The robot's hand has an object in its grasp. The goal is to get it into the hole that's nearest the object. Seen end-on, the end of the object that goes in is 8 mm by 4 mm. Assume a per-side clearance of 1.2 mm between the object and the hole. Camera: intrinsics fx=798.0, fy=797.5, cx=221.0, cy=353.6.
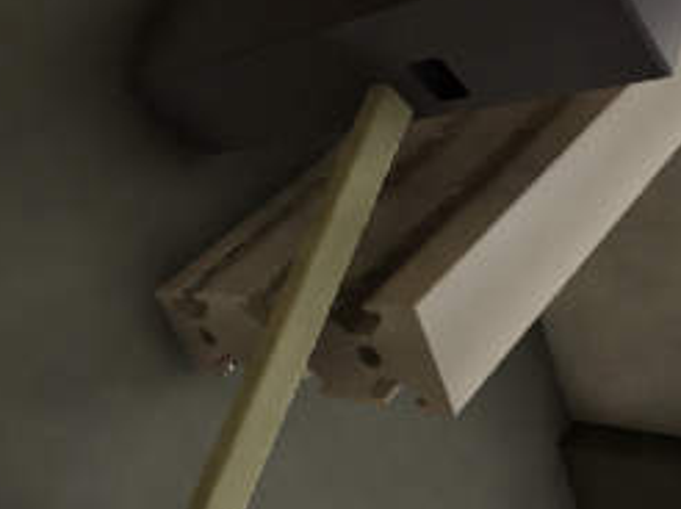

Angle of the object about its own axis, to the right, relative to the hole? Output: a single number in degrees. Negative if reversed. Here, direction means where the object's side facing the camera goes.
-1
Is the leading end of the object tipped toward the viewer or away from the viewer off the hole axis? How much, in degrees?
toward, 1°
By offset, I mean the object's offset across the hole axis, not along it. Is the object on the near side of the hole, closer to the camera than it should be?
No
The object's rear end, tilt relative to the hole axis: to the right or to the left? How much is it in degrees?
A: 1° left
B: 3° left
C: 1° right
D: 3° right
B
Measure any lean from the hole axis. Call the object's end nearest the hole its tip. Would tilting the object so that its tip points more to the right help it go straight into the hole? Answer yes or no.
no
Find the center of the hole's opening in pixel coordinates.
(438, 80)
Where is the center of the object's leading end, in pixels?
(392, 96)
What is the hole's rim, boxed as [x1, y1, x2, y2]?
[404, 56, 472, 102]
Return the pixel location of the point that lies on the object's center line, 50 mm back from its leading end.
(272, 377)
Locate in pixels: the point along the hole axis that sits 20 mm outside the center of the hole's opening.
(398, 192)
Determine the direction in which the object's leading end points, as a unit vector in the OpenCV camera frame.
[0.40, -0.90, 0.16]
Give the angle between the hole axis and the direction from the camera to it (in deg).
57°
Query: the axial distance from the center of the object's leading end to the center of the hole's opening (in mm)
2.8 mm
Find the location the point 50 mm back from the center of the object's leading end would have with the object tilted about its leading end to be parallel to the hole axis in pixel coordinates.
(287, 382)
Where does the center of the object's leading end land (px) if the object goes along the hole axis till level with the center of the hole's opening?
(397, 82)
